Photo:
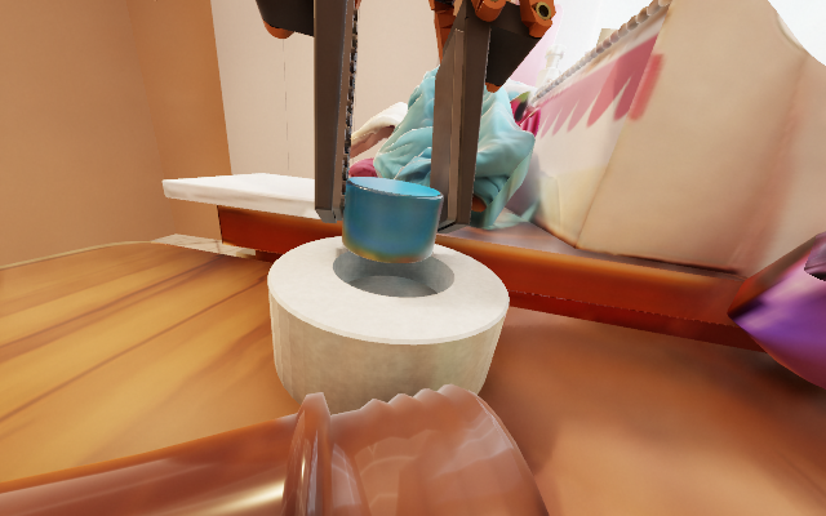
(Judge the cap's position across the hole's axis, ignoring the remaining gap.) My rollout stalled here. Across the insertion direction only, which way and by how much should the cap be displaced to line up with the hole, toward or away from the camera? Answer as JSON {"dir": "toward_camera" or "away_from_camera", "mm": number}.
{"dir": "toward_camera", "mm": 12}

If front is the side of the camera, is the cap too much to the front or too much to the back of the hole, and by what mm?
Too much to the back, 12 mm.

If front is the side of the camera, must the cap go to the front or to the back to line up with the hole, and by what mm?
To the front, 12 mm.

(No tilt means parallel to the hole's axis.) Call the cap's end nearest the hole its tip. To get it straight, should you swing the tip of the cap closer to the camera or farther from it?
closer

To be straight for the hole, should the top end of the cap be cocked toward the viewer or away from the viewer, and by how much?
Away from the viewer, 3°

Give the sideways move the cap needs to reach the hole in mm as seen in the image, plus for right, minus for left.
+3 mm

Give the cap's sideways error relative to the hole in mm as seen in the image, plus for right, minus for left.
-3 mm

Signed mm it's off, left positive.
3 mm
